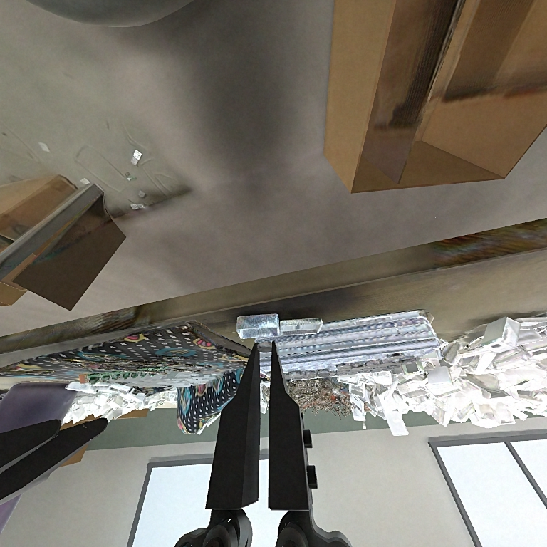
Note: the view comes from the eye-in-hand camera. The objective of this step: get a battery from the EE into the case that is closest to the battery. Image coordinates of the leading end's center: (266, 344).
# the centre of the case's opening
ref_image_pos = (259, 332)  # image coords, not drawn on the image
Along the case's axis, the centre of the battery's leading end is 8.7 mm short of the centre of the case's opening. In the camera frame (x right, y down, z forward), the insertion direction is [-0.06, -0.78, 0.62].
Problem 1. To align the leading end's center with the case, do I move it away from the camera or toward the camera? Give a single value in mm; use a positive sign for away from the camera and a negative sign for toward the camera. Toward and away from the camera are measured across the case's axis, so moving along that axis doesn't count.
4.2
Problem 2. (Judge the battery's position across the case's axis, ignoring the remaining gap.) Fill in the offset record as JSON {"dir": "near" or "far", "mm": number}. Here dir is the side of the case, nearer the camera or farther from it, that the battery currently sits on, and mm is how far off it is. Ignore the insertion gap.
{"dir": "near", "mm": 4.2}
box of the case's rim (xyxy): [238, 327, 277, 338]
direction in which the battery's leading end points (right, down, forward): [-0.05, -0.76, 0.65]
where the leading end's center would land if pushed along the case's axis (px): (265, 330)
